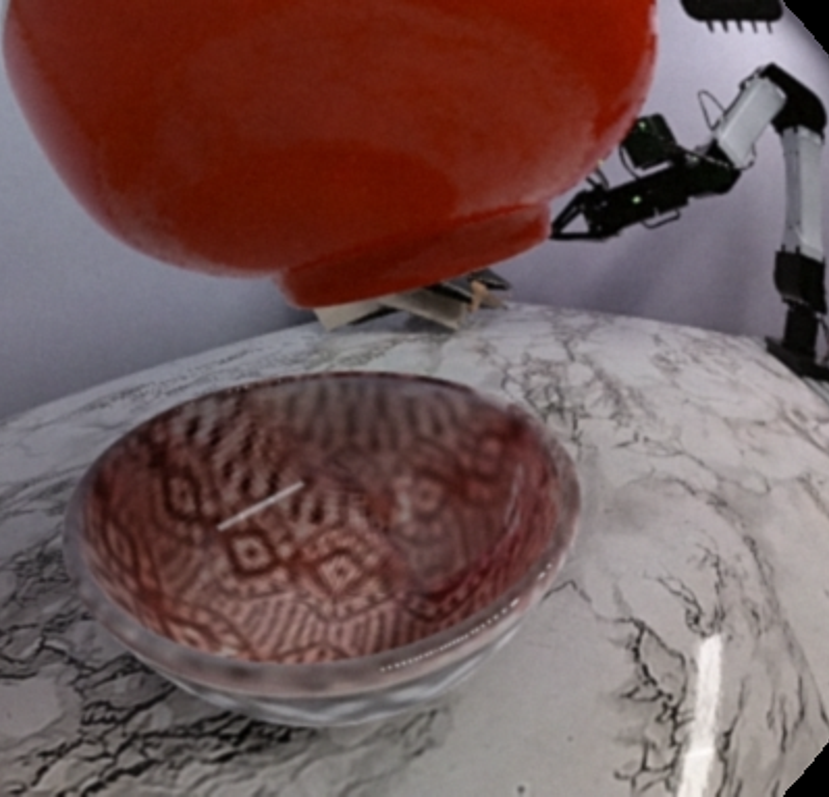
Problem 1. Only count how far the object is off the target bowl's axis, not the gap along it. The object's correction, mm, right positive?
-24 mm
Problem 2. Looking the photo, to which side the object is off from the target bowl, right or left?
Right
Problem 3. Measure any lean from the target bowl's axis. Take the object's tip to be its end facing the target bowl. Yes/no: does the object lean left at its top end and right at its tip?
yes
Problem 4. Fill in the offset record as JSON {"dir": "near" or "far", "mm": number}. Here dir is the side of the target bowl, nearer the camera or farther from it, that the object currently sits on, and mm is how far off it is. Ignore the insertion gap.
{"dir": "near", "mm": 3}
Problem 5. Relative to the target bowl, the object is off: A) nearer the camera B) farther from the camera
A
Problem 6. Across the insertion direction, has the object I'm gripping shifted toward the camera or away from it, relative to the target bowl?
It has shifted toward the camera.
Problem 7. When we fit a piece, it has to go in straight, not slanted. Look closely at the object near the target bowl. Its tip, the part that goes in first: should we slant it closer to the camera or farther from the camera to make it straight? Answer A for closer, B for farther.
A
